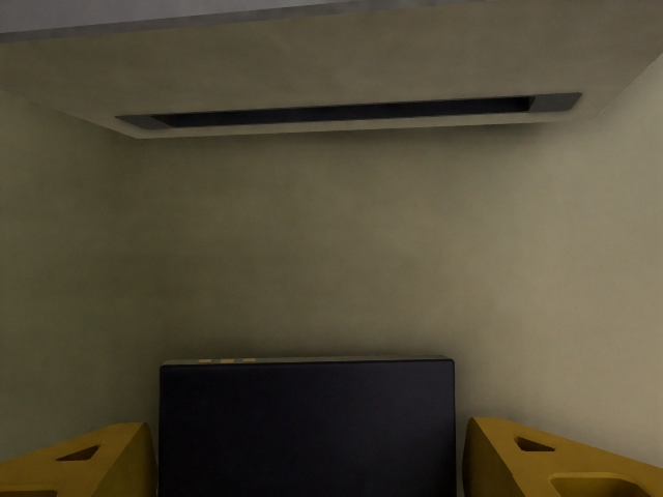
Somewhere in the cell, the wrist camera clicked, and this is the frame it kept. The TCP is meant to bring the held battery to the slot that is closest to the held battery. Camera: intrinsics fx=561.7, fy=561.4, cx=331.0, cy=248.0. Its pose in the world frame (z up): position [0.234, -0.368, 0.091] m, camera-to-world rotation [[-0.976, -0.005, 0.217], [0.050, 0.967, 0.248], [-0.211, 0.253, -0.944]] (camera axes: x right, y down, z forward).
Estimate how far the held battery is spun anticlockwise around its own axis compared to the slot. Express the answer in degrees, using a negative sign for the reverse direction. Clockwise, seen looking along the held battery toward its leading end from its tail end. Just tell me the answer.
-19
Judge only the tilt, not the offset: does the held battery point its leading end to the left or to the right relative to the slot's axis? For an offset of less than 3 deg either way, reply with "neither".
neither
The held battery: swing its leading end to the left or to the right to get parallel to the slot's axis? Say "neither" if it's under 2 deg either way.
neither
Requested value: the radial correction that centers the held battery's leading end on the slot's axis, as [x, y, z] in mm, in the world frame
[-8.0, -5.1, 19.0]
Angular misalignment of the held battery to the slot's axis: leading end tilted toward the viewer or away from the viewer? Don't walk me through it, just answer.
away
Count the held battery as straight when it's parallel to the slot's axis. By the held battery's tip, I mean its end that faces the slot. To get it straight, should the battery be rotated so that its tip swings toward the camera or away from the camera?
Toward the camera
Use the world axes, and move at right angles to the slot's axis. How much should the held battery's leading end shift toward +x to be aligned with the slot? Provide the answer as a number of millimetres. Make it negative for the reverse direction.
-8.0
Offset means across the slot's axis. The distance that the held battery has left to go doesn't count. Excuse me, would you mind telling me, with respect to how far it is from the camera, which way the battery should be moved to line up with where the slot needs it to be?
Nearer the camera
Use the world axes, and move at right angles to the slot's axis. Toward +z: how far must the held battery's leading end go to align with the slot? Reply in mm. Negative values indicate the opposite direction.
19.0
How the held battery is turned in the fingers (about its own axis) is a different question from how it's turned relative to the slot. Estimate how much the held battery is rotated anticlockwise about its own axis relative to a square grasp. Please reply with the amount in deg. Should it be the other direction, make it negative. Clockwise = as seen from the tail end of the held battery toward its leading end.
-5
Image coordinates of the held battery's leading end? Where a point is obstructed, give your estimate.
(310, 358)
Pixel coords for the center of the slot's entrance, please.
(333, 113)
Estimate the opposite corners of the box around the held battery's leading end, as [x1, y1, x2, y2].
[158, 353, 456, 365]
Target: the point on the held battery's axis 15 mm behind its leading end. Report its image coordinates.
(310, 451)
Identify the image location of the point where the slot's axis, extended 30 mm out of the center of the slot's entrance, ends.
(331, 347)
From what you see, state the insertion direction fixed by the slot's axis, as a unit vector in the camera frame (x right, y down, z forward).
[0.01, -1.00, 0.01]
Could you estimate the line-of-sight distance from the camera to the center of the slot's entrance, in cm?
7.4 cm
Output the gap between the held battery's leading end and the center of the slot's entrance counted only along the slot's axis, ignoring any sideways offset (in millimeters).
35.4
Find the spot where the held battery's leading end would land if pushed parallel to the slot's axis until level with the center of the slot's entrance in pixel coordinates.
(311, 144)
